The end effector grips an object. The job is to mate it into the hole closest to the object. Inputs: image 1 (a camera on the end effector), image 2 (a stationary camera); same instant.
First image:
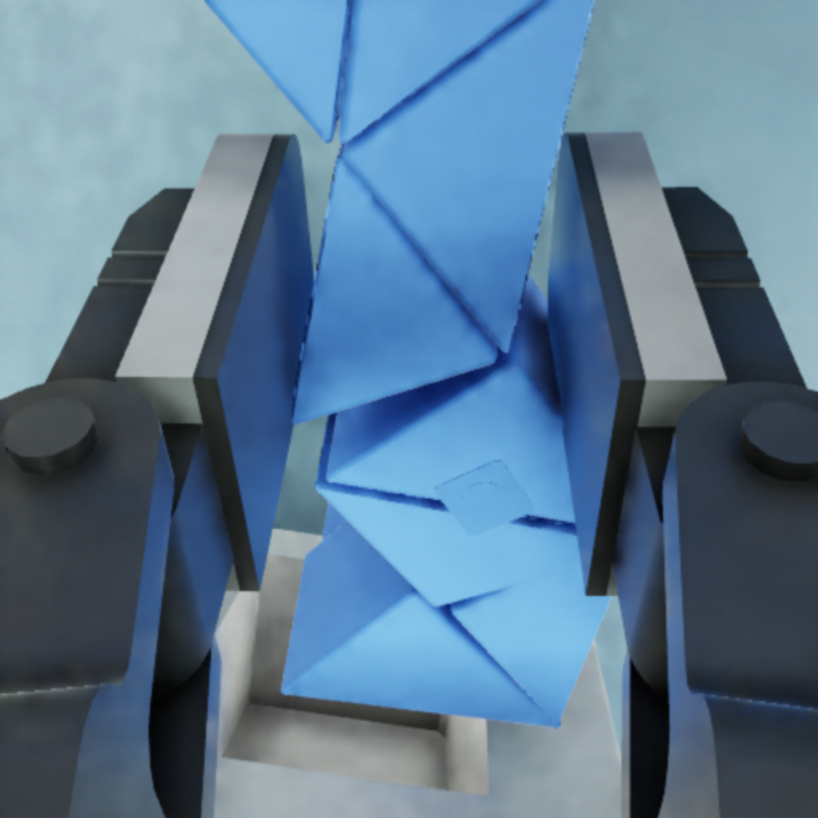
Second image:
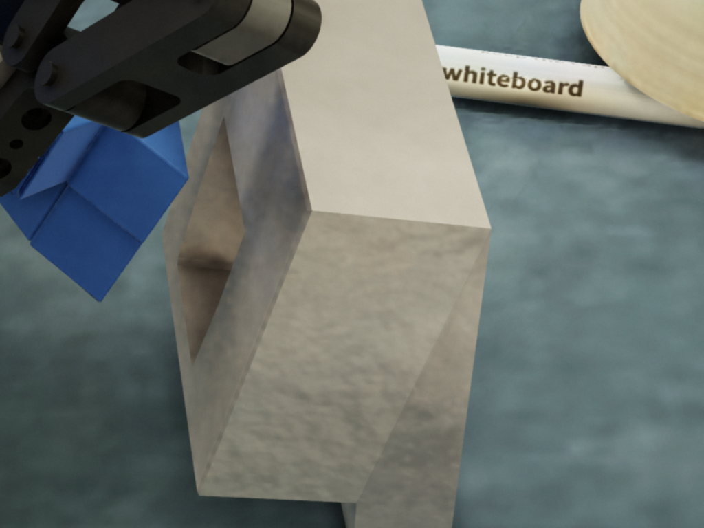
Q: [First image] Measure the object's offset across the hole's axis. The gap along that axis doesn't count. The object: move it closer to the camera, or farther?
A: Farther
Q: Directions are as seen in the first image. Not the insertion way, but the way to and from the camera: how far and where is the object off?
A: 4.5 mm too close to the camera
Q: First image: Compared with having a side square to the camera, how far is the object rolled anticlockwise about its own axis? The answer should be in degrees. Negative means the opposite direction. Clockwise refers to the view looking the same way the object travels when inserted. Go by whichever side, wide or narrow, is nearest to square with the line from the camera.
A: 6
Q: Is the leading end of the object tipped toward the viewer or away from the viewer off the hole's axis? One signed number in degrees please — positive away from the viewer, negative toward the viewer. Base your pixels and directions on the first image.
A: 16
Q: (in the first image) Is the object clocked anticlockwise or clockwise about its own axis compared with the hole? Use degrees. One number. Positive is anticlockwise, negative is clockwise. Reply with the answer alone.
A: 2
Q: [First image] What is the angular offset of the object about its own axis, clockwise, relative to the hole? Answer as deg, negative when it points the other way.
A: -2
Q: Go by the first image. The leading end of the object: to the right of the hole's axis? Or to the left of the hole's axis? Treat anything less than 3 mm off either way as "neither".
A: right
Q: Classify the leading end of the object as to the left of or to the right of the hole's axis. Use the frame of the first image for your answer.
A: right
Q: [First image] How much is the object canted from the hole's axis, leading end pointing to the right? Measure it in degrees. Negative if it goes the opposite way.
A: 0
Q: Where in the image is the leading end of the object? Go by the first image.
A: (433, 577)
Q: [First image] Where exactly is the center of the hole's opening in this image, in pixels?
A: (349, 653)
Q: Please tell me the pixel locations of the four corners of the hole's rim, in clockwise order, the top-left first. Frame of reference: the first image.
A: (249, 551), (480, 585), (489, 797), (165, 749)
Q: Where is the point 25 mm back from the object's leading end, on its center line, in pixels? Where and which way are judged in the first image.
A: (459, 433)
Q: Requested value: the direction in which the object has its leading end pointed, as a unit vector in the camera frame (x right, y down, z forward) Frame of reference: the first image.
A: [-0.11, 0.80, 0.59]
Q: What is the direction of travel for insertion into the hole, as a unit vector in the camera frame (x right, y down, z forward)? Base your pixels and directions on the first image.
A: [-0.14, 0.93, 0.35]
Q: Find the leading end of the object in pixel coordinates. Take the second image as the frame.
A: (139, 196)
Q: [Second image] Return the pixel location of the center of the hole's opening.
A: (208, 245)
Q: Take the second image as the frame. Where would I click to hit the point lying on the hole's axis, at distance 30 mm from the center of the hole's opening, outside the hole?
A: (89, 234)
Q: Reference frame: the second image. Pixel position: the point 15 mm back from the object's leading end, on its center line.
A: (85, 179)
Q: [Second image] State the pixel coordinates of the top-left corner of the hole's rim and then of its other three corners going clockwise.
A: (224, 115), (245, 231), (192, 373), (176, 257)
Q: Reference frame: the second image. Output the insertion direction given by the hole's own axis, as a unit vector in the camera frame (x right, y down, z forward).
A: [0.94, 0.09, 0.33]
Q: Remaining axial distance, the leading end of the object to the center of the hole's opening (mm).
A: 17.5 mm
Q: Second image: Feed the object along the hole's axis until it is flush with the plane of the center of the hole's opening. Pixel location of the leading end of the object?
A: (208, 203)
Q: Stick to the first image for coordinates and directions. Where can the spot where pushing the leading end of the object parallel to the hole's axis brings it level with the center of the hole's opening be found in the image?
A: (415, 683)
